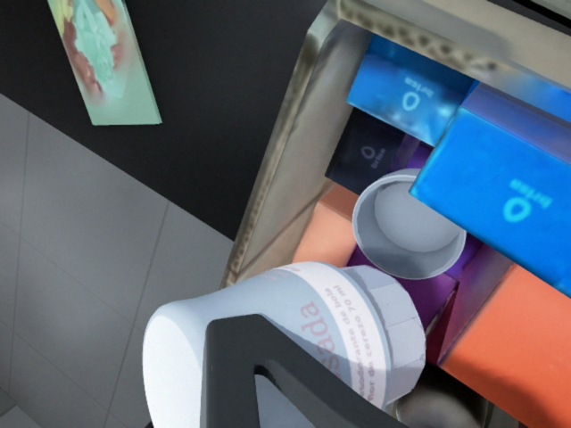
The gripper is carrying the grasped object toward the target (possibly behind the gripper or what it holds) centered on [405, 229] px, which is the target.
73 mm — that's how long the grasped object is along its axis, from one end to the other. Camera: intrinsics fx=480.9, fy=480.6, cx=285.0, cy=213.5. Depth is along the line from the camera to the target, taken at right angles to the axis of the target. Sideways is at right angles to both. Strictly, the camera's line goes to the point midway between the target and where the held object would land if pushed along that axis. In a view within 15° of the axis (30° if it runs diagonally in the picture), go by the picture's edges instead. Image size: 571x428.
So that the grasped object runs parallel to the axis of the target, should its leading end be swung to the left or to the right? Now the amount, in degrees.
Left, 29 degrees
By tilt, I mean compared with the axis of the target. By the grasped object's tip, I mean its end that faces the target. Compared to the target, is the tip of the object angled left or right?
Right.
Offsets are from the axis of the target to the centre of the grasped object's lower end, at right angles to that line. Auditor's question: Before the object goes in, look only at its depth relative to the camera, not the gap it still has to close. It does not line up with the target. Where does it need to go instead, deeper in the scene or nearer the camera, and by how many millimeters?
Nearer the camera, 2.0 mm
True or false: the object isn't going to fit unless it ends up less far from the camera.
True
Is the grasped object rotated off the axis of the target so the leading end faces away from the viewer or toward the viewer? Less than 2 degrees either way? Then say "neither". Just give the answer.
neither
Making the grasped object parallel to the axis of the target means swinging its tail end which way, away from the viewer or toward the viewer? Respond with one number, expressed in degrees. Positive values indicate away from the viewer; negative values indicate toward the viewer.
+1
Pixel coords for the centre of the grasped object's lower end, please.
(370, 330)
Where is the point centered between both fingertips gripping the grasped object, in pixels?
(207, 372)
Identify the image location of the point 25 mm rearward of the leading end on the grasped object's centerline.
(315, 348)
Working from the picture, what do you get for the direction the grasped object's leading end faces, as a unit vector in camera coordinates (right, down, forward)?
[0.79, -0.08, 0.60]
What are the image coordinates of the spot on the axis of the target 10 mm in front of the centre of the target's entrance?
(400, 237)
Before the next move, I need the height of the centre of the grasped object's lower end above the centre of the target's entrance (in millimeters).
73.9 mm
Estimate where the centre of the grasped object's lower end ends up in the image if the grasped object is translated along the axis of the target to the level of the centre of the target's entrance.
(419, 241)
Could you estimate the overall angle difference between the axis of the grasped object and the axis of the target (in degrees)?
29 degrees
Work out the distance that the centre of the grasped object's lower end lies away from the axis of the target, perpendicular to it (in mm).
8.4 mm
